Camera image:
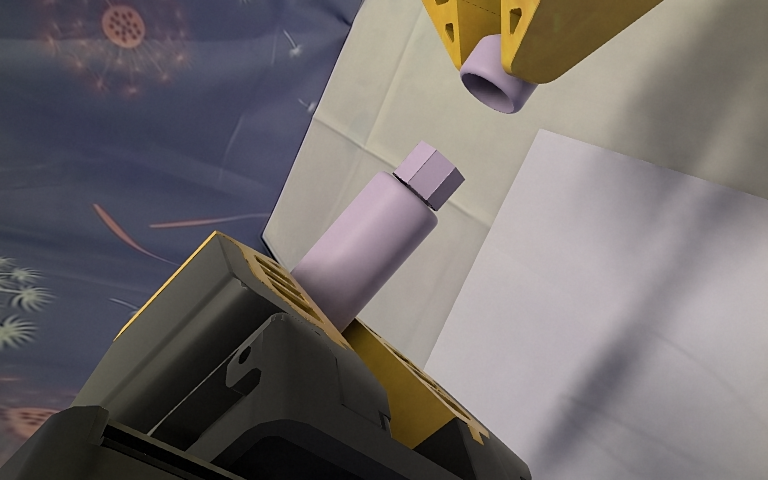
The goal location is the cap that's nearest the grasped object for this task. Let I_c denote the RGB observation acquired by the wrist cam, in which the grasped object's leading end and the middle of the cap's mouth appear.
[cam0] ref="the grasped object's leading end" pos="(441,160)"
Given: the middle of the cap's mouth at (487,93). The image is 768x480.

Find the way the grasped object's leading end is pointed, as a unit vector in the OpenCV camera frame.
[0.66, -0.75, -0.04]
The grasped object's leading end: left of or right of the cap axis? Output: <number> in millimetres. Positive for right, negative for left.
0
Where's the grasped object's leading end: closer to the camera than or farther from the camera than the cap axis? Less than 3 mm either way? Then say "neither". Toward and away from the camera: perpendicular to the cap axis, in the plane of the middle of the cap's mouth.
Closer
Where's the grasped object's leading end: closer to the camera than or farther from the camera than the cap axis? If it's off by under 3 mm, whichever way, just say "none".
Closer
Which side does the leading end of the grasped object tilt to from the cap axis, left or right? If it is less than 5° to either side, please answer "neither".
Right
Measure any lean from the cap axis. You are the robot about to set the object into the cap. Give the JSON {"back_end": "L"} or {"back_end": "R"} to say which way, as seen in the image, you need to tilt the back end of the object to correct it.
{"back_end": "R"}
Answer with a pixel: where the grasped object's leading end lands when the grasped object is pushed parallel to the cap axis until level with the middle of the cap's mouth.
(497,81)
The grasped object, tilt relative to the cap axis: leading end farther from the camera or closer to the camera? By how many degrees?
Closer, 1°
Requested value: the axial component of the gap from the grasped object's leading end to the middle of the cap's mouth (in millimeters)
26 mm
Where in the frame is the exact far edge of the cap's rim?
(481,101)
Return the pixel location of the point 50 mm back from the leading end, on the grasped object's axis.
(320,297)
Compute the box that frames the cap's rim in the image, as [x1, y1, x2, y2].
[461, 72, 514, 112]
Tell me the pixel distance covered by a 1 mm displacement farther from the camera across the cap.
1.2
